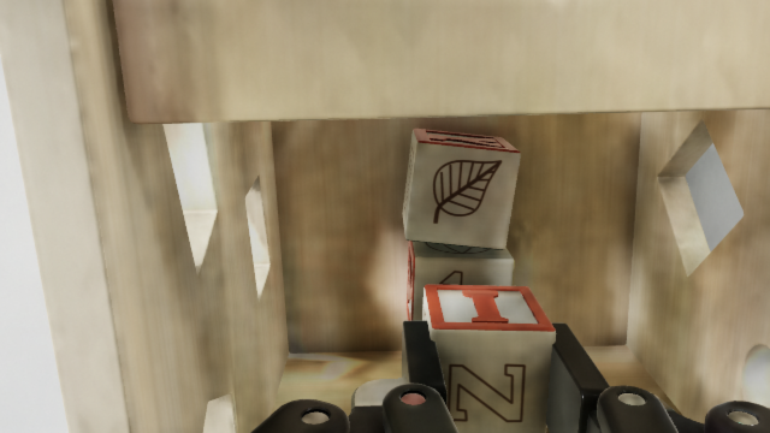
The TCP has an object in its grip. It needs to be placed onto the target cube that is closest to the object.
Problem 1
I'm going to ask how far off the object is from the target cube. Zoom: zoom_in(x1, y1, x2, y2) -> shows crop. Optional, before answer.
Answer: zoom_in(390, 210, 590, 410)
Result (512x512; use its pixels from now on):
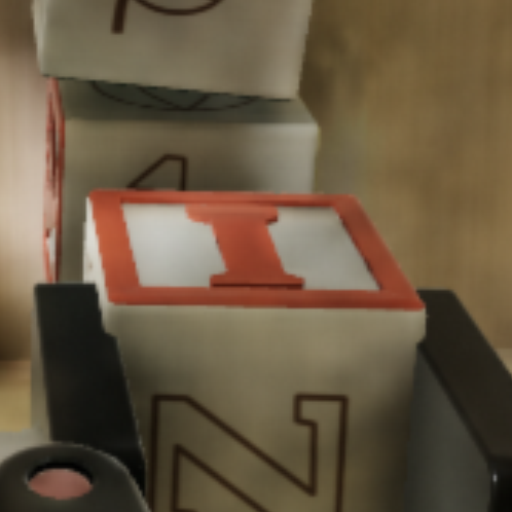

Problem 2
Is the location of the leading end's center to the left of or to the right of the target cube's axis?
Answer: right

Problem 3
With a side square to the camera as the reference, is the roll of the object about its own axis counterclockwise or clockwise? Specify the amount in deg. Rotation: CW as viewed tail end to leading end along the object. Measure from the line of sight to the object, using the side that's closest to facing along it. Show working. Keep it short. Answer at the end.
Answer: Across its leading end, its midline runs from (80, 317) to (347, 323)
Square to the camera, that would run from (87, 359) to (342, 280)
So it's rolled about 20° clockwise
Final answer: clockwise, 20 deg

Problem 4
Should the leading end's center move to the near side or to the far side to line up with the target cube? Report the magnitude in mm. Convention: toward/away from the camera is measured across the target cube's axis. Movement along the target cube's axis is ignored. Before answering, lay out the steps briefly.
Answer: Leading end at (214, 320), target cube at (185, 243)
Gap along the axis ≈ 14.6 mm
Pushed straight on, it lands at (198, 267)
Its miss has a component of 27.3 px to the far side
Scale that way ≈ 7.83 px/mm
Offset = 27.3 / 7.83 = 3.5 mm
Final answer: near side, 3.5 mm

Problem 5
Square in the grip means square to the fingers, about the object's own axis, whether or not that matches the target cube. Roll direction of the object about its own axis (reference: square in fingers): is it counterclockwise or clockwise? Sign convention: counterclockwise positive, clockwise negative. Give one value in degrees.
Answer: -1

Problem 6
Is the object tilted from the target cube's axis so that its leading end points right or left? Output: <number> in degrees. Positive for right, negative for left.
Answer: 0

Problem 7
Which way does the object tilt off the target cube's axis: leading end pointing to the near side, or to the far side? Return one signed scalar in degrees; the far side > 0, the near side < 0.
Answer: 0

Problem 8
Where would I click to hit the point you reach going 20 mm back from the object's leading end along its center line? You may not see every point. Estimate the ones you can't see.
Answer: (242, 406)

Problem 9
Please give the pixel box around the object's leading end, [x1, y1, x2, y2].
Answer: [75, 185, 358, 449]

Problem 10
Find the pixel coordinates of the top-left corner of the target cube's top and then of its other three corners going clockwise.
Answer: (59, 119), (323, 124), (305, 362), (51, 357)

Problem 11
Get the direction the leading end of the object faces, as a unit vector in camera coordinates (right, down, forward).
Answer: [-0.01, -0.25, 0.97]

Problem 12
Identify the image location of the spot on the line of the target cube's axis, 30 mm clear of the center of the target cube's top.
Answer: (219, 357)

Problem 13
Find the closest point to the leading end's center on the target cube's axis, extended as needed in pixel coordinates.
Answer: (200, 294)

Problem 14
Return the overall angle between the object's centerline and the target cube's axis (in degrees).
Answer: 0 deg
